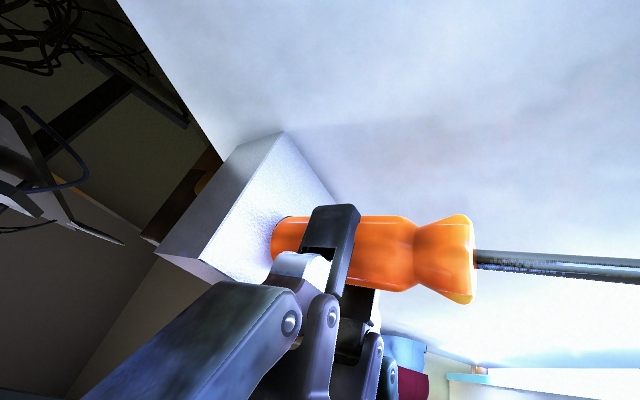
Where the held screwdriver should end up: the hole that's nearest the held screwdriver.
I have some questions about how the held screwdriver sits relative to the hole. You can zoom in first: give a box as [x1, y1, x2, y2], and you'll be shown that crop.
[190, 40, 550, 400]
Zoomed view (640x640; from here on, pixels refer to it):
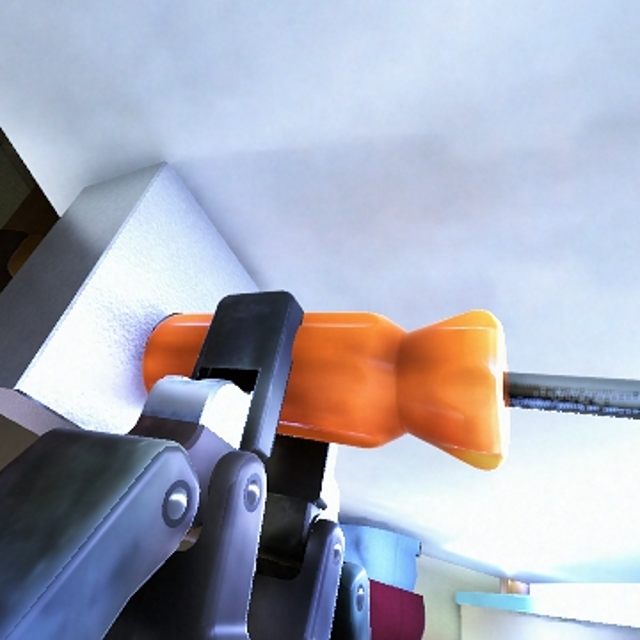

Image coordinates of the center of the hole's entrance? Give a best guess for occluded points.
(179, 361)

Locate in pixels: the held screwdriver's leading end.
(172, 363)

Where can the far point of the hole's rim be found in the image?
(209, 363)

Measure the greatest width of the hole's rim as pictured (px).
100 px

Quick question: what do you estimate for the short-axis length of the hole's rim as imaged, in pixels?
66 px

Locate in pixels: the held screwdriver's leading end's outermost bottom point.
(168, 409)

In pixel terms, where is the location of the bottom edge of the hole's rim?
(175, 412)

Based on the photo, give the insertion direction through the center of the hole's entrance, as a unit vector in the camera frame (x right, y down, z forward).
[-0.81, 0.06, 0.58]

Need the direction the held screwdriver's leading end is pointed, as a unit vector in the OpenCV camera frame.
[-0.81, 0.05, 0.58]

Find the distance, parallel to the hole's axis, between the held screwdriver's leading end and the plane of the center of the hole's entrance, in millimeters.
3.0 mm

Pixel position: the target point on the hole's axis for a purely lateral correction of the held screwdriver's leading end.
(185, 362)

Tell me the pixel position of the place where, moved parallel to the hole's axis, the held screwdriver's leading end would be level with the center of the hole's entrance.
(165, 362)

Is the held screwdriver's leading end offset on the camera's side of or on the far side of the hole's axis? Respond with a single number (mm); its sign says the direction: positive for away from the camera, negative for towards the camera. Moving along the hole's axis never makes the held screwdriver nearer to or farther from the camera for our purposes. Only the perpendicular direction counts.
-6.4

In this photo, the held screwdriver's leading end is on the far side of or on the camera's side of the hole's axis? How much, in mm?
camera's side, 6.4 mm

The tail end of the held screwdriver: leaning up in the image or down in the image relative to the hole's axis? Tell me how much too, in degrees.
down, 1°

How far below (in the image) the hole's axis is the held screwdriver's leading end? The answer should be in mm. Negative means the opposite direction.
0.5

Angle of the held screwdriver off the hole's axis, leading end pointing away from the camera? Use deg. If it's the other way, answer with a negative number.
0

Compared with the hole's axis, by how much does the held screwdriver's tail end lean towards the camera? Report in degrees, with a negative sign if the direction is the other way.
0

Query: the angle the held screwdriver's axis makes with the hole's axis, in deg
1°
